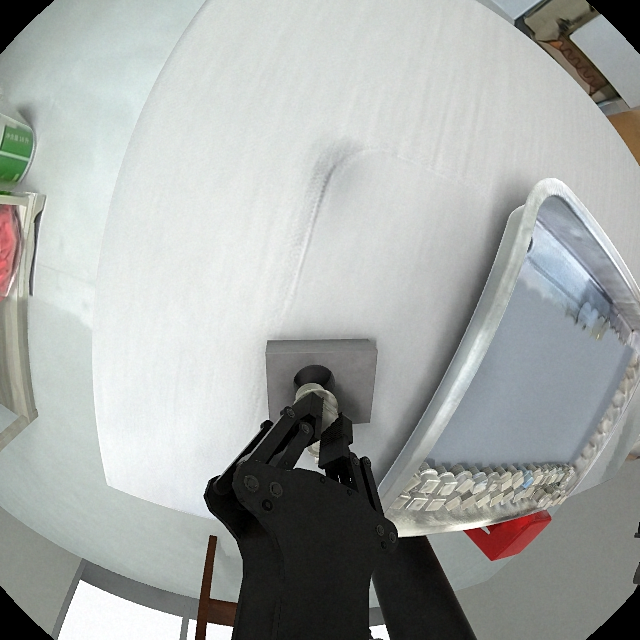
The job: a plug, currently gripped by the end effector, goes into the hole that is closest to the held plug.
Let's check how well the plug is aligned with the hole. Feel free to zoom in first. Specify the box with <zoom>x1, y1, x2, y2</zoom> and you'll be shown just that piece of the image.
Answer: <zoom>260, 330, 360, 430</zoom>
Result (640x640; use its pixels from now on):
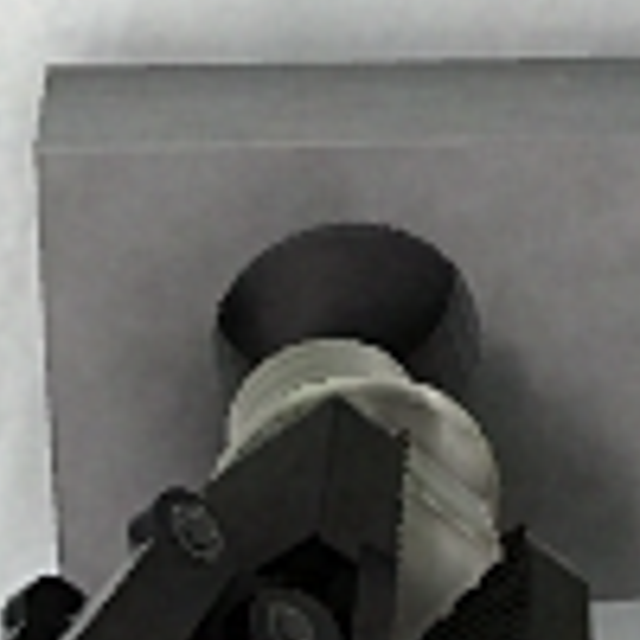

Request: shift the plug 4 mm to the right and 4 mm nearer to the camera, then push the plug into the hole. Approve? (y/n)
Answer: No. Swing the plug's tail end 4.5 degrees to the left, pivoting on its leading end. Then make that move, and slide it straight in.
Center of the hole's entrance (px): (347, 346)
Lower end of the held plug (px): (322, 420)
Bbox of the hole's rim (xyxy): [211, 222, 481, 462]
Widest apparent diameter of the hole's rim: 272 px
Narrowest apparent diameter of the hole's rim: 238 px
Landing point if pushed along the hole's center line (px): (316, 385)
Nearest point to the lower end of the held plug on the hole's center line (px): (355, 380)
